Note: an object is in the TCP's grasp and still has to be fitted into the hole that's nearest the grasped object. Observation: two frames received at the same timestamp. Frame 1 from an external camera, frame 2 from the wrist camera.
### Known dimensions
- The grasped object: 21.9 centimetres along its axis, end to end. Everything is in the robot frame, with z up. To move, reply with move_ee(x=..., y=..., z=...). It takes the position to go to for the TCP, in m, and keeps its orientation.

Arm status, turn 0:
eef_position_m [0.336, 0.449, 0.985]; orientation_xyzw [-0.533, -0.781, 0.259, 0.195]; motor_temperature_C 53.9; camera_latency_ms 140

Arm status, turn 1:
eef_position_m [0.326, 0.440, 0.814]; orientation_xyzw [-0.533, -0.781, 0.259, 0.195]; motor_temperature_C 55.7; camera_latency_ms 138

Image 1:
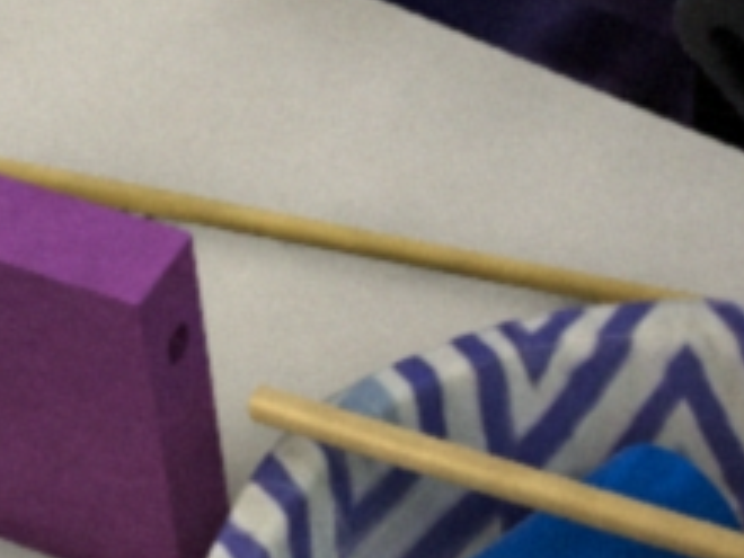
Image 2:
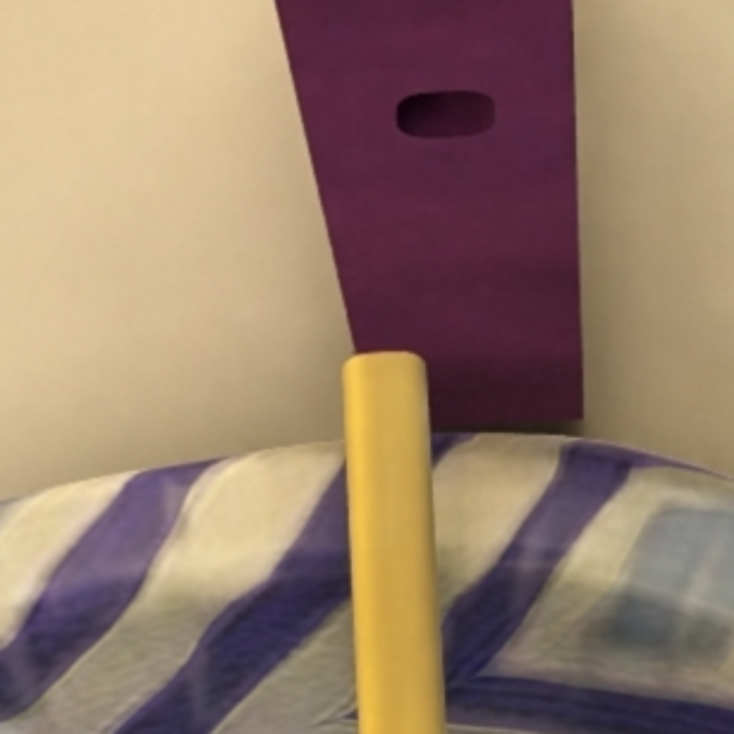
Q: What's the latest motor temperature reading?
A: 55.7 C

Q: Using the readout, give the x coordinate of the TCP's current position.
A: 0.326

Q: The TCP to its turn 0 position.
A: move_ee(x=0.336, y=0.449, z=0.985)
